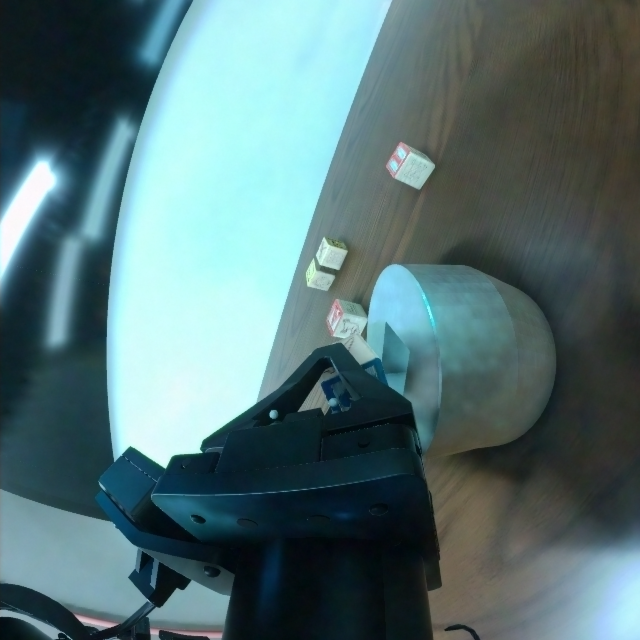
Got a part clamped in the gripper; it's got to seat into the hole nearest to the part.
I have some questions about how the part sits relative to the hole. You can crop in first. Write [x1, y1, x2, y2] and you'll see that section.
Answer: [260, 260, 420, 420]
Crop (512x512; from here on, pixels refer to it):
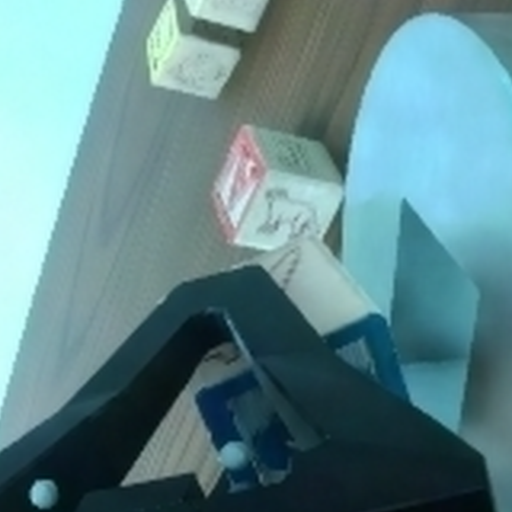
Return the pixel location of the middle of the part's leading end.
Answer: [372, 340]
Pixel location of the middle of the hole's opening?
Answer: [425, 334]
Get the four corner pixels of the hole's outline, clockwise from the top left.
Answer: [402, 194], [479, 291], [447, 484], [384, 367]
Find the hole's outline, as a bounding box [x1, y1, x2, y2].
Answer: [384, 194, 479, 484]
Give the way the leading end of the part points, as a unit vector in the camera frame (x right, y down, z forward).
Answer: [0.92, -0.39, 0.07]
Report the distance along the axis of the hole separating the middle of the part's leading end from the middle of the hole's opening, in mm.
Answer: 9 mm
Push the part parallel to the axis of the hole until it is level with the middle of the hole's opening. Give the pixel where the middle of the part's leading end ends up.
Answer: [426, 336]
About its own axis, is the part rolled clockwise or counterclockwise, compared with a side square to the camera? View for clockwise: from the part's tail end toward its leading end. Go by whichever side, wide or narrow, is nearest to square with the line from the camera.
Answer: Clockwise
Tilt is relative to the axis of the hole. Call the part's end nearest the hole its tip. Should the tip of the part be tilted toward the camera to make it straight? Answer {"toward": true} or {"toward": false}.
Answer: {"toward": false}
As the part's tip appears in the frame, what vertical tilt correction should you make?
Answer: Tip tilted down
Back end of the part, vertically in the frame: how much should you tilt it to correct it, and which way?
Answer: 20°, up
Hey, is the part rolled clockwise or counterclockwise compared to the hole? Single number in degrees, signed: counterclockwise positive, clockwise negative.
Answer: 2
